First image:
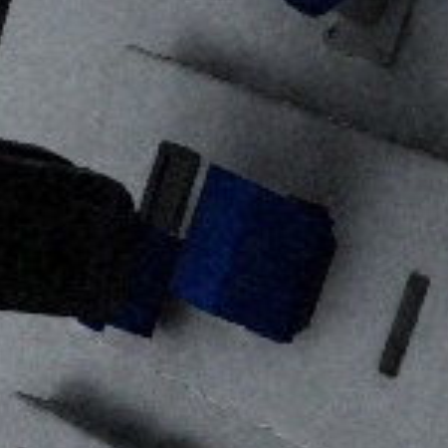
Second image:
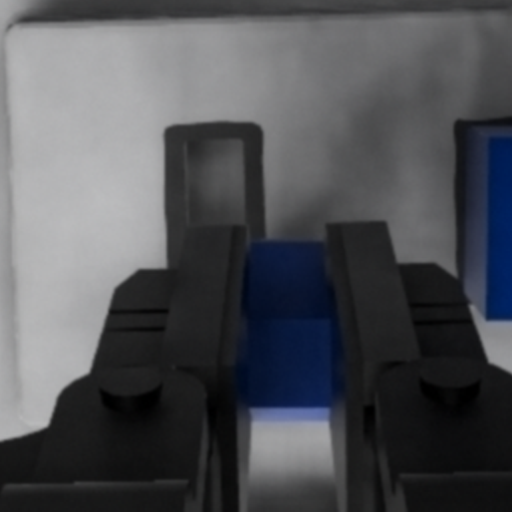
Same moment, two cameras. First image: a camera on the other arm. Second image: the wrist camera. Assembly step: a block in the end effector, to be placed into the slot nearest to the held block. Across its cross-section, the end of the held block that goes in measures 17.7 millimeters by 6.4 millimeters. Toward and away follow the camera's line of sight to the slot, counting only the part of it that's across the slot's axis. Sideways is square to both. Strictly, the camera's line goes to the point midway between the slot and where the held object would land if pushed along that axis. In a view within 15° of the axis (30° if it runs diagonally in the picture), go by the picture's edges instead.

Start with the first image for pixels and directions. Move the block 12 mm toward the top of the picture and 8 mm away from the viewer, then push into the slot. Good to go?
Yes. It's already straight, so go ahead.
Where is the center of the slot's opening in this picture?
(161, 213)
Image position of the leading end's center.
(157, 284)
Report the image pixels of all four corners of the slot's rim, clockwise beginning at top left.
(166, 152), (191, 163), (155, 273), (131, 261)
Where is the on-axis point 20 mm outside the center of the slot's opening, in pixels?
(54, 168)
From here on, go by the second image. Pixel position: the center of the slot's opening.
(215, 218)
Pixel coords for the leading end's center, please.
(287, 310)
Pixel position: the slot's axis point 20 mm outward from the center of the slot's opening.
(212, 244)
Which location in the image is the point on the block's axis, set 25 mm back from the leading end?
(289, 361)
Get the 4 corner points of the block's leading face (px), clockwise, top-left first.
(260, 238), (313, 238), (313, 382), (260, 382)
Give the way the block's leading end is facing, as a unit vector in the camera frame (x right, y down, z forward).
[-0.03, -0.05, 1.00]
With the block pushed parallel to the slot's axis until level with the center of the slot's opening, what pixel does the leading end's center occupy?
(286, 306)
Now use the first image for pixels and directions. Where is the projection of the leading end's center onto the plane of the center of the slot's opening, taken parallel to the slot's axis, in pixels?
(169, 289)
